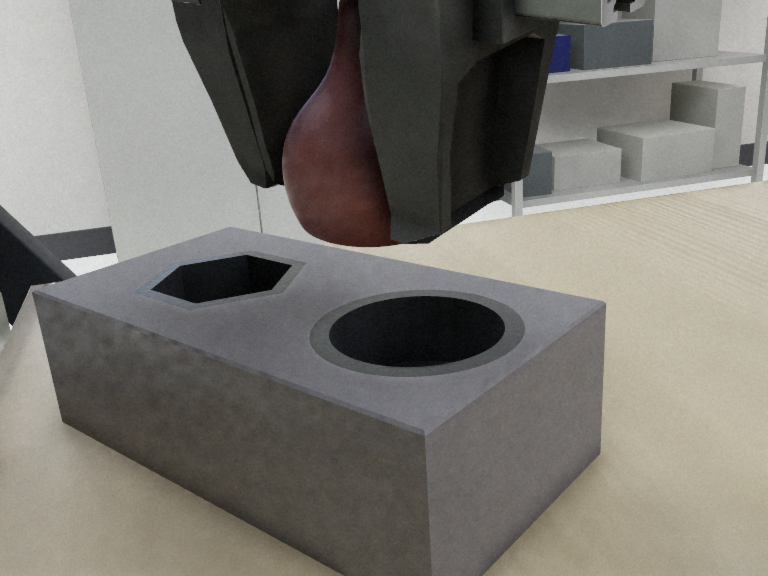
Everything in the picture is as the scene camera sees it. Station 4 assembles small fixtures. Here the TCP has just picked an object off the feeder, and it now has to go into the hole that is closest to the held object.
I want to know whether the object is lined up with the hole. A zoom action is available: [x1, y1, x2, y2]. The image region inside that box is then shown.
[140, 40, 540, 440]
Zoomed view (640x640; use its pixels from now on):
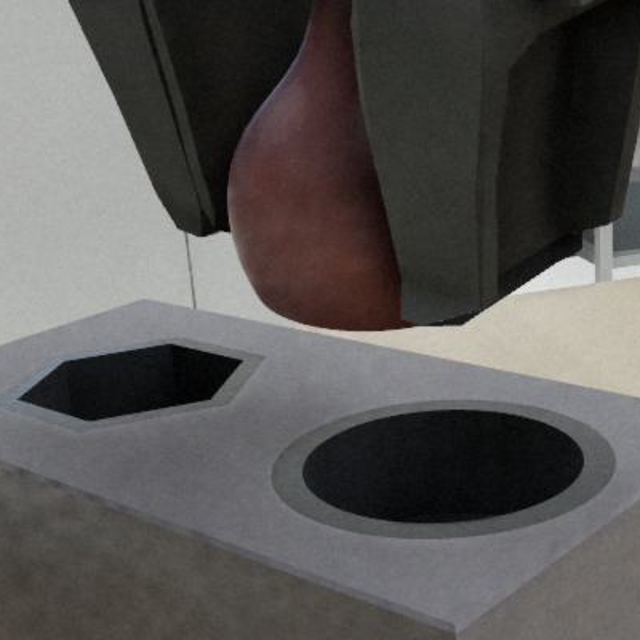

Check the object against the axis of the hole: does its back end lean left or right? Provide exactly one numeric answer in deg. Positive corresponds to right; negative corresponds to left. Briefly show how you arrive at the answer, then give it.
Bottom at x=375, y=279
10 mm back along its center line: x=371, y=197
If it were straight, that would be at x=369, y=194
The difference has a component of 2.3 px right
At about 8.81 px/mm, that's 2.3 / 8.81 = 0.3 mm
Its back end leans asin(0.3 / 10) = 2° that way, so its bottom points left
So: 2

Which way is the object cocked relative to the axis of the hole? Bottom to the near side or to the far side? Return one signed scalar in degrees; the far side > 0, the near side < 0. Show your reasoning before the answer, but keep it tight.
If it were straight, the object would be seen about 75° from end-on
It's seen about 66° from end-on
Its back end leans 75 - 66 = 9° to the near side, so its bottom points to the far side
So: 9

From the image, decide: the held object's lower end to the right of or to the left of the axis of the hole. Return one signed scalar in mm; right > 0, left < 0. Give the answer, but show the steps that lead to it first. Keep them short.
Bottom at x=375, y=279, hole at x=442, y=460
Gap along the axis ≈ 23.6 mm
Pushed straight in, it lands at x=387, y=464
Its miss has a component of 54.5 px left
Scale that way ≈ 8.11 px/mm
Offset = 54.5 / 8.11 = 6.7 mm
So: -6.7
